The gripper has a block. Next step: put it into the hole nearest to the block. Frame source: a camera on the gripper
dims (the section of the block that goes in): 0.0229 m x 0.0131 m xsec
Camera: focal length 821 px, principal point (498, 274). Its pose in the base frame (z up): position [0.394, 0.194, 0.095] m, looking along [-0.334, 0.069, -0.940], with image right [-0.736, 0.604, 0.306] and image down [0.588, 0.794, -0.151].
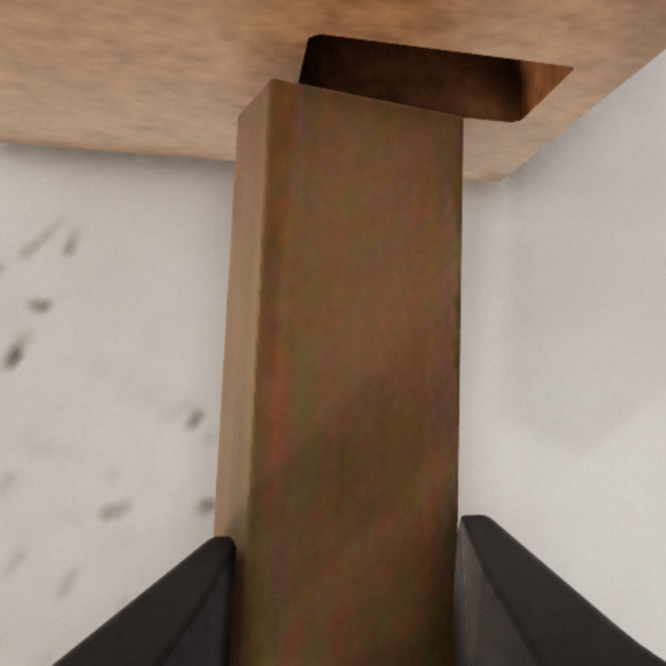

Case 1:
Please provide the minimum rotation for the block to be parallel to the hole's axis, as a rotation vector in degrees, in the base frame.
[0, 0, 0]
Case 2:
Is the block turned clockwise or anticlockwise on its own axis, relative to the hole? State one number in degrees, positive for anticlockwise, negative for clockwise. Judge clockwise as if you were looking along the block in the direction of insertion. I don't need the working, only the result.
-14
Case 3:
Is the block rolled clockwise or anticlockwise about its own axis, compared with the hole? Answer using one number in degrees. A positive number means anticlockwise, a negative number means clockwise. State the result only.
-14
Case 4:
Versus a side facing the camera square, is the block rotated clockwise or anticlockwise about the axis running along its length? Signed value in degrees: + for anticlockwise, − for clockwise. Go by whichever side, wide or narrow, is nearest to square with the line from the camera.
-22
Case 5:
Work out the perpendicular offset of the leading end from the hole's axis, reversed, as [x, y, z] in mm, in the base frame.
[-6.7, 5.3, 1.6]
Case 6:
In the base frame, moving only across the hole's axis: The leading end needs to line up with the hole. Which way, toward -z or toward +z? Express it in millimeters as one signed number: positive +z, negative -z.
+1.6
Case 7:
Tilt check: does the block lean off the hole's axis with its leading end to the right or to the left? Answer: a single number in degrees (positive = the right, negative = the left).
0
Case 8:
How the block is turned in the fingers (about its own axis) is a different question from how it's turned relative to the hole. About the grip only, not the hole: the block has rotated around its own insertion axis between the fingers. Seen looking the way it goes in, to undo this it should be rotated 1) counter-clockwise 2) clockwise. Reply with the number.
1
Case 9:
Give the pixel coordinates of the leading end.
(351, 115)
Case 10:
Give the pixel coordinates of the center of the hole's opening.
(428, 84)
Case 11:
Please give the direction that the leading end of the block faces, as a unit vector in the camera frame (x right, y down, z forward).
[-0.01, -0.99, 0.16]
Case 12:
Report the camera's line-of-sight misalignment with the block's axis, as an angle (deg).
70°
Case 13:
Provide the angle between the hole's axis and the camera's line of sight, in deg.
68°
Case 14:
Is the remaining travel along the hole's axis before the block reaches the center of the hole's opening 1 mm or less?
no
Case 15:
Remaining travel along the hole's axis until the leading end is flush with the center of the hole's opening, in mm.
4.0 mm
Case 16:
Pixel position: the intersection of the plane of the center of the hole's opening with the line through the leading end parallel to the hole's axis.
(352, 81)
